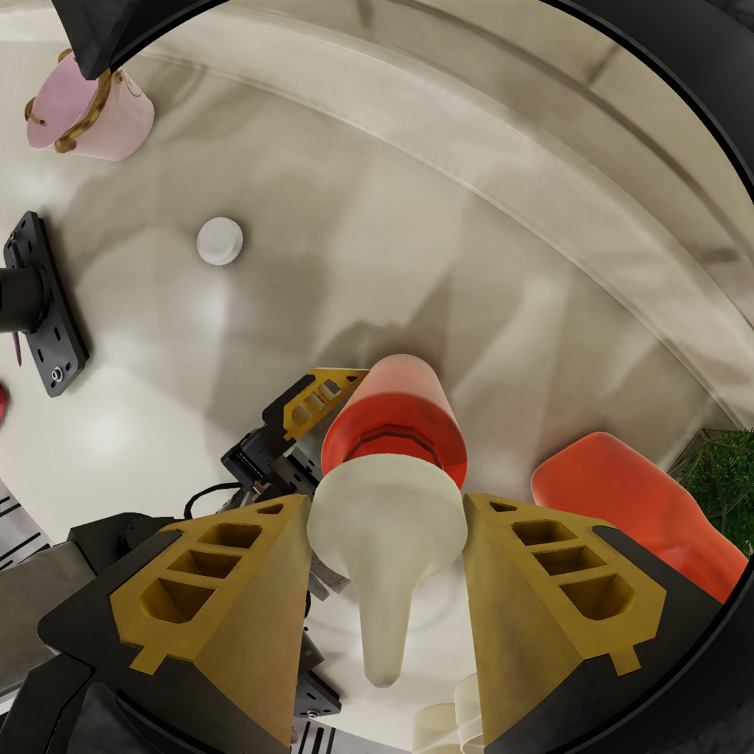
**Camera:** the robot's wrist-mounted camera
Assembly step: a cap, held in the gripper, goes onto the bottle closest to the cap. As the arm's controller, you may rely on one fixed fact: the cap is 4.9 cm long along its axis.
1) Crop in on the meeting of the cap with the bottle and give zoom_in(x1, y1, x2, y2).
zoom_in(220, 310, 650, 740)
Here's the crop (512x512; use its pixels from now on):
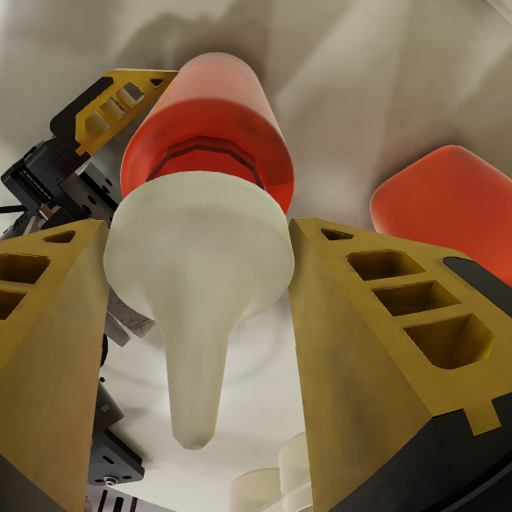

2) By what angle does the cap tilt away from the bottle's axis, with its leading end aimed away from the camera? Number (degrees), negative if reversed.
-15.3

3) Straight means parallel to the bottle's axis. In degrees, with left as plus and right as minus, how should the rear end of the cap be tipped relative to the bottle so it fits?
+4.4°

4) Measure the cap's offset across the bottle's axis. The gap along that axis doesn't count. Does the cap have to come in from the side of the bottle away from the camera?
No
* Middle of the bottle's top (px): x=204, y=203
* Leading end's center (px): x=199, y=237
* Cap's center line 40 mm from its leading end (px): x=194, y=397
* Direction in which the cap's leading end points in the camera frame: [0.04, -0.42, 0.91]
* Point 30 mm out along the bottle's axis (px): x=196, y=259
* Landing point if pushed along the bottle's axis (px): x=204, y=196
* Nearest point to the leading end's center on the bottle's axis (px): x=198, y=244
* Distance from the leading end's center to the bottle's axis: 2 mm
